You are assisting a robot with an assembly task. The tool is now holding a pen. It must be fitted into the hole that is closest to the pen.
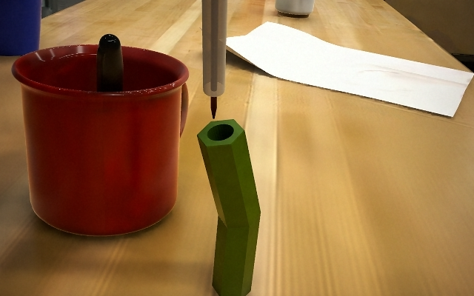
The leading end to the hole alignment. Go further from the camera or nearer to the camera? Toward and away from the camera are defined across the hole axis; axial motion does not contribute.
Nearer
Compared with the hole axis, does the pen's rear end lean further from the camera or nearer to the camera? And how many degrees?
Nearer, 15.5°
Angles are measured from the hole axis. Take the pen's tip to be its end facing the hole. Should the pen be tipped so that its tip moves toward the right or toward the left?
Its tip should move toward the right.
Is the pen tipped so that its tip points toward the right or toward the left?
Its tip points toward the left.
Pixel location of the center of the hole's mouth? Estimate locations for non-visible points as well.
(220, 132)
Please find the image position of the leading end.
(213, 118)
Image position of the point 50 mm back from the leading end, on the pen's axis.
(214, 13)
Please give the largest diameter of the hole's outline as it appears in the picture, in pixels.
27 px
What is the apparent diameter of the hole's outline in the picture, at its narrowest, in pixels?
16 px
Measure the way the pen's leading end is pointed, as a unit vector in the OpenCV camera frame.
[-0.04, 0.62, 0.78]
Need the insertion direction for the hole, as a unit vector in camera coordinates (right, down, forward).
[0.17, 0.78, 0.61]
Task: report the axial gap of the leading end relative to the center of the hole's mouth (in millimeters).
3 mm
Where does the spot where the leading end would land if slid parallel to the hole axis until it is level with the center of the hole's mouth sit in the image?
(215, 124)
